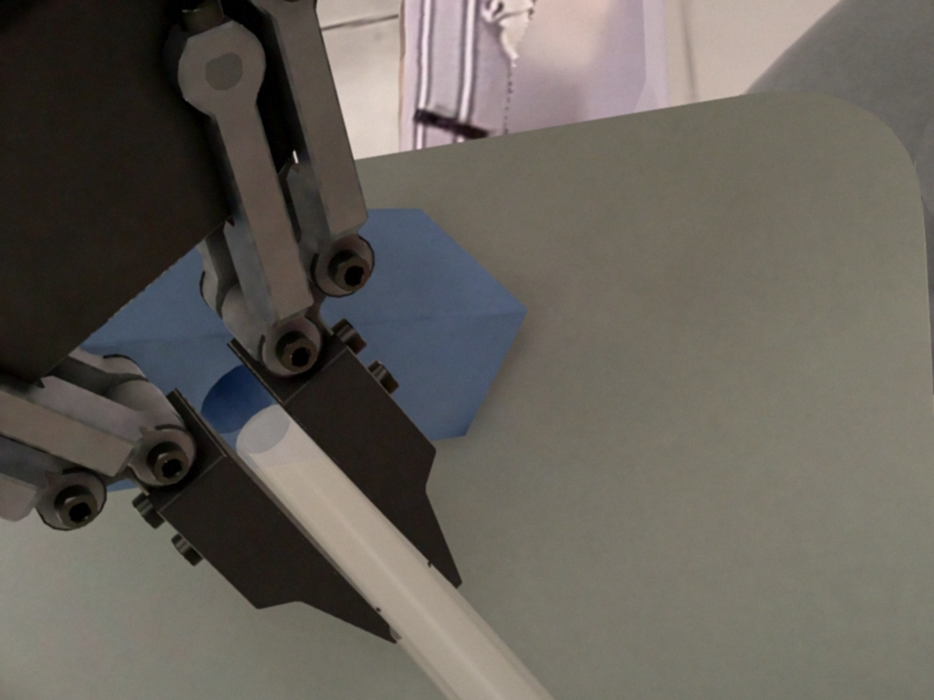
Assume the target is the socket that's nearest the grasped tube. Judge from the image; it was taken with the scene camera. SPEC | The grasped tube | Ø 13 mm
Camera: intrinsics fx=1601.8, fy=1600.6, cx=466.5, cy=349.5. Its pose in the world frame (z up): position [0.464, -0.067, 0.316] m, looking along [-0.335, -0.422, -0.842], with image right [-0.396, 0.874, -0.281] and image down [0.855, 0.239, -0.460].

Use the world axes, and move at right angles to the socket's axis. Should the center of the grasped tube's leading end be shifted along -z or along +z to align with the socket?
-z
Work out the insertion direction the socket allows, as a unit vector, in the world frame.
[-0.45, -0.89, 0.00]
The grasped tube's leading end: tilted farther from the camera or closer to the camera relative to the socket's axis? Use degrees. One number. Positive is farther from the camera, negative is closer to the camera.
1
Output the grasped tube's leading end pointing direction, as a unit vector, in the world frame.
[-0.44, -0.90, -0.02]
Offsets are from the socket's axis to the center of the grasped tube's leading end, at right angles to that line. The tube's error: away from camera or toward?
Toward the camera.
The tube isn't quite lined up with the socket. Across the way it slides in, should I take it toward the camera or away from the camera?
away
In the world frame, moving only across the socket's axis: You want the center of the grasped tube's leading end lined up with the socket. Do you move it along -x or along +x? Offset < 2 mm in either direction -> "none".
none
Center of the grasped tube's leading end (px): (266, 432)
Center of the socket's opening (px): (240, 397)
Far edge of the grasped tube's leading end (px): (280, 448)
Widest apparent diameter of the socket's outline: 93 px
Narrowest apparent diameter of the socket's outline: 54 px
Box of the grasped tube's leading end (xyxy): [236, 404, 296, 460]
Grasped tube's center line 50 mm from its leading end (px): (430, 619)
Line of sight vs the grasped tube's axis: 54 degrees
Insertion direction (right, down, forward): [-0.60, -0.60, 0.53]
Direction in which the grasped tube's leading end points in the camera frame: [-0.60, -0.59, 0.54]
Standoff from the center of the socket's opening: 15.0 mm
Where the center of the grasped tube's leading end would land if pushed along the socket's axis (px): (223, 382)
